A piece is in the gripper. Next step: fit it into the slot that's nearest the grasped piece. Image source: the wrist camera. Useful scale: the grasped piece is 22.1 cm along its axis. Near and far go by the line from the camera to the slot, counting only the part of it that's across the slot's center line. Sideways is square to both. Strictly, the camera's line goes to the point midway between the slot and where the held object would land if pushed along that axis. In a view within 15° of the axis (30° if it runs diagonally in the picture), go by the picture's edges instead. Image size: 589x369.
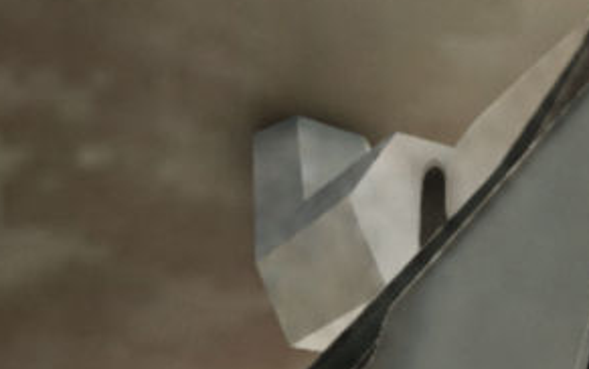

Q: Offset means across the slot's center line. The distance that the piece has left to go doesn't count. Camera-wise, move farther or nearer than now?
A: Nearer
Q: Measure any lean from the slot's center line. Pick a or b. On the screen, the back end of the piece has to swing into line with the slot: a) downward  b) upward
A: a
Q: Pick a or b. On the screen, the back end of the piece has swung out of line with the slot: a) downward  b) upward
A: b
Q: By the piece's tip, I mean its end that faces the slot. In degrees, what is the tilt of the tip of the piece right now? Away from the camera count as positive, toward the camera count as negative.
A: +2°
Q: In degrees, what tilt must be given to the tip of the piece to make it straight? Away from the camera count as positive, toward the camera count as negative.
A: -2°
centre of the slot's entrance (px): (434, 217)
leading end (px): (450, 200)
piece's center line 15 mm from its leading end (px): (483, 165)
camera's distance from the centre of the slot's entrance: 22.3 cm
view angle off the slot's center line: 36 deg
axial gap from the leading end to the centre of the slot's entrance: 2 mm
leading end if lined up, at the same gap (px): (438, 214)
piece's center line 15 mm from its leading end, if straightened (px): (491, 174)
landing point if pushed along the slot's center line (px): (446, 203)
